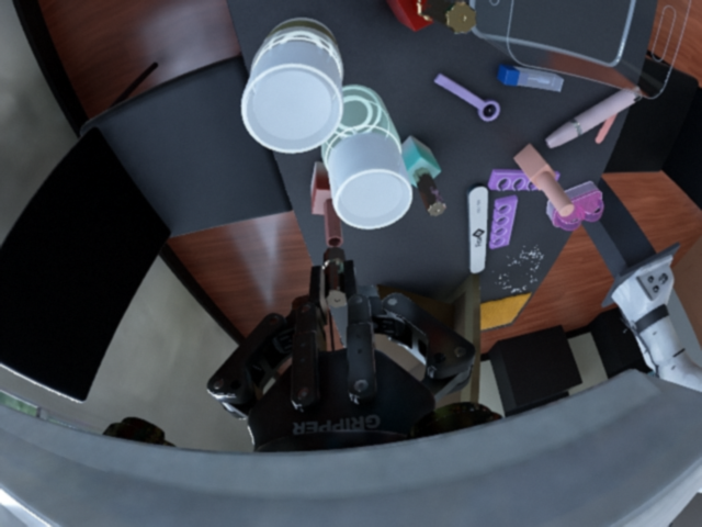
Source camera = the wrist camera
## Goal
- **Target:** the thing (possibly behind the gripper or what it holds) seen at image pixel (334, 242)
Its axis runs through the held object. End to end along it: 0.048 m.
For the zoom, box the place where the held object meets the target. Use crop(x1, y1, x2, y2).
crop(260, 210, 380, 330)
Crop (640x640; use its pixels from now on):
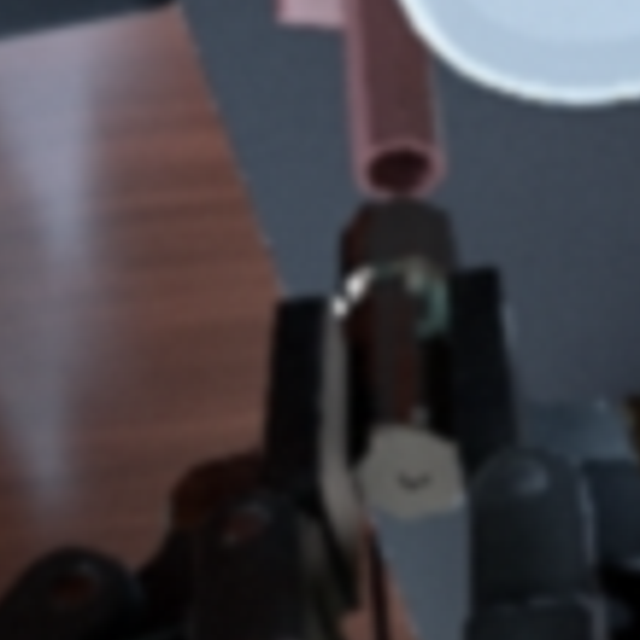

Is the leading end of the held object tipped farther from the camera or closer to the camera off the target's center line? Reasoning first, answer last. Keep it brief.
If it were straight, the held object would be seen about 51° from end-on
It's seen about 36° from end-on
Its tail end leans 51 - 36 = 15° closer to the camera, so its leading end points farther from the camera
Final answer: farther

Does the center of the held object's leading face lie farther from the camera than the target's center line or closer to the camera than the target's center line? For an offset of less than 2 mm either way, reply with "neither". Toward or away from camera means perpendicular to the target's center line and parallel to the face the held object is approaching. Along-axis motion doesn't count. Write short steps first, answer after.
Leading end at [399, 242], target at [399, 171]
Gap along the axis ≈ 9.9 mm
Pushed straight on, it lands at [394, 189]
Its miss has a component of 17.7 px farther from the camera
Scale that way ≈ 4.46 px/mm
Offset = 17.7 / 4.46 = 4.0 mm
Final answer: farther

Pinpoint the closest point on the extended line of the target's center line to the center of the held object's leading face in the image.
[404, 224]

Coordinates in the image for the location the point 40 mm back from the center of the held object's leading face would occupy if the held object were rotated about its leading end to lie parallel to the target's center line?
[421, 484]

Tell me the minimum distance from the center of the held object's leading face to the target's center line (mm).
4.1 mm
